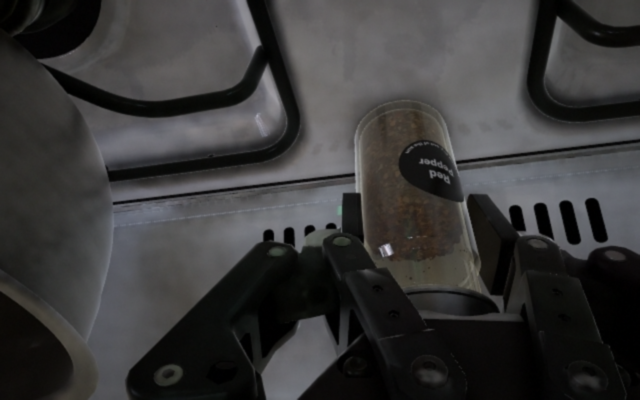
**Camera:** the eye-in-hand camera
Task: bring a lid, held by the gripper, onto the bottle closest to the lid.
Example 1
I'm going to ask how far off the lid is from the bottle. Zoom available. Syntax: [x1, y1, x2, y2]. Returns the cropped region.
[320, 180, 540, 400]
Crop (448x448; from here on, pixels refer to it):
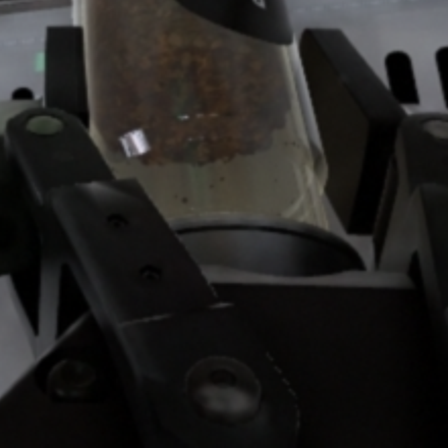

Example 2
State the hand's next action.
Shift the lid 2 mm farther from the camera. Then guide it straight on.

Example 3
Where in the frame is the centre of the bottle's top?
(211, 269)

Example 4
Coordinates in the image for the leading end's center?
(214, 284)

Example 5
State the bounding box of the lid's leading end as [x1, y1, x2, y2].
[71, 210, 365, 341]

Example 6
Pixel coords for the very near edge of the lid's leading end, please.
(204, 211)

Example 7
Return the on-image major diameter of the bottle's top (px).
243

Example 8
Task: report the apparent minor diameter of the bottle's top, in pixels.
111

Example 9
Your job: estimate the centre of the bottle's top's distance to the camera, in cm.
15.4 cm

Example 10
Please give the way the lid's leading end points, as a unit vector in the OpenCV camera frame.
[0.04, -0.75, 0.66]

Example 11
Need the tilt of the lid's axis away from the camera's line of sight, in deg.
64

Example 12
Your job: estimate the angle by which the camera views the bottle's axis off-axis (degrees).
63

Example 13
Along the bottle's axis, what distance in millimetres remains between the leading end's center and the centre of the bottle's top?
4 mm
